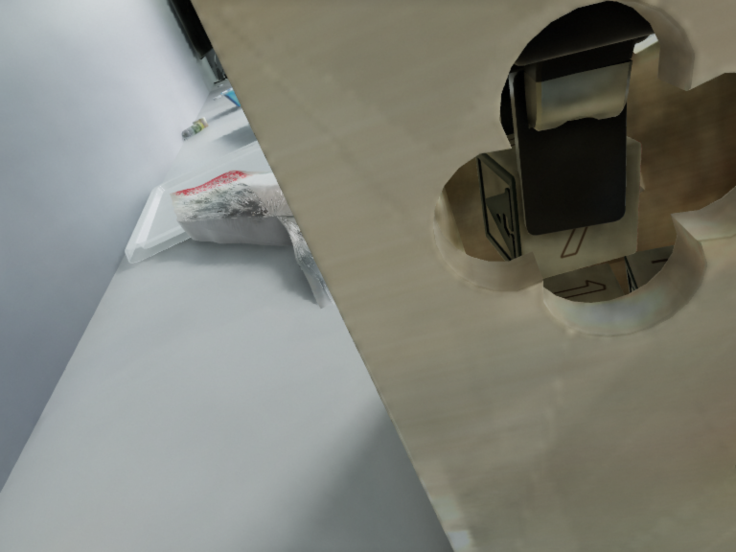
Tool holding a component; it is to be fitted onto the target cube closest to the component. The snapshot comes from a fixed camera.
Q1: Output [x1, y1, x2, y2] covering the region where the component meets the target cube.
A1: [460, 150, 730, 420]
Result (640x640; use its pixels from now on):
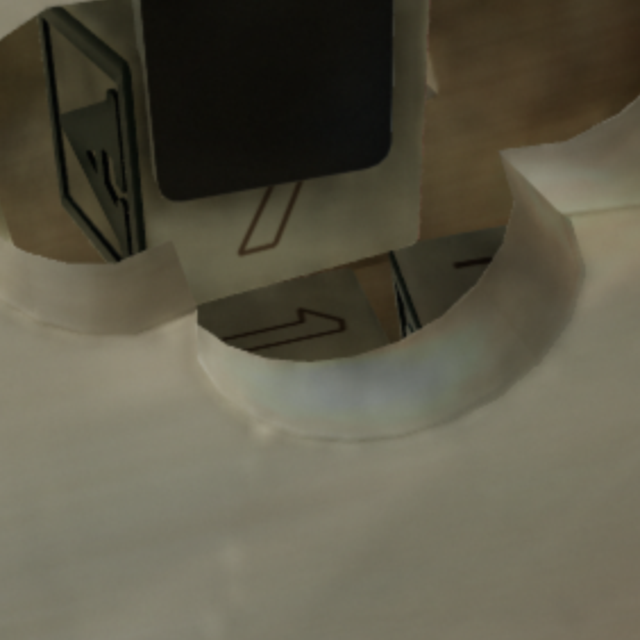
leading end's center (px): [224, 225]
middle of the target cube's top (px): [255, 351]
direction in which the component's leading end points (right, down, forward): [0.23, 0.83, 0.51]
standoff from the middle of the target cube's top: 18.6 mm
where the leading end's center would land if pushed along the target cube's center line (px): [252, 350]
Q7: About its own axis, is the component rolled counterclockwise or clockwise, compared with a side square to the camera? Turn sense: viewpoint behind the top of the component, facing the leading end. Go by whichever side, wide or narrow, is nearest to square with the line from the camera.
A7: counterclockwise
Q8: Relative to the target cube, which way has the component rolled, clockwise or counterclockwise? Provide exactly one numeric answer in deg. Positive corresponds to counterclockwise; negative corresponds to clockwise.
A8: 15.9
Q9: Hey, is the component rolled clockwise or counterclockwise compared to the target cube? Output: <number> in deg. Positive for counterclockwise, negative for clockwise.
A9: 15.9
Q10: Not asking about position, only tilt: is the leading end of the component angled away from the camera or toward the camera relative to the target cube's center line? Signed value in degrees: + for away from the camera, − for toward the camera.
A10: 1.3
